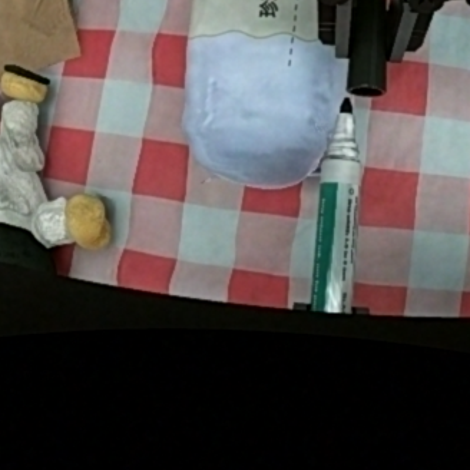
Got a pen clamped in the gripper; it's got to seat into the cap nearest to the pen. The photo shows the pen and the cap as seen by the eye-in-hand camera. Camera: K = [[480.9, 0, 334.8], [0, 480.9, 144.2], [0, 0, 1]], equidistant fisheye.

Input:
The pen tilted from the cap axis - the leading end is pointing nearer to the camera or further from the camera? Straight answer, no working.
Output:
Further

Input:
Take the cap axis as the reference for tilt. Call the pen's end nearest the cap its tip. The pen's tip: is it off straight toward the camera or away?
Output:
Away, by 4°.

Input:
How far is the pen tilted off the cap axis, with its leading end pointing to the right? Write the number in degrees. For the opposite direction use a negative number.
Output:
1

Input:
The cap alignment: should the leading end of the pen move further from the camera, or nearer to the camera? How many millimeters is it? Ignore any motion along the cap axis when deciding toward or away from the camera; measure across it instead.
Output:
2.0 mm nearer

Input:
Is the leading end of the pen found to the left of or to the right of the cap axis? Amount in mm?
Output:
7.5 mm left

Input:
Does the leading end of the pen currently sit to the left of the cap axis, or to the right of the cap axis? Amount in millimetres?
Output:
7.5 mm left
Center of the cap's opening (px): (366, 92)
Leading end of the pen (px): (347, 97)
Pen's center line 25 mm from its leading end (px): (342, 158)
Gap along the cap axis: 2.1 mm
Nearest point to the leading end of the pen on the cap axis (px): (365, 97)
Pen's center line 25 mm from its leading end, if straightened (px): (343, 159)
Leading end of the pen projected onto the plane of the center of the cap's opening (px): (347, 92)
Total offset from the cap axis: 7.7 mm
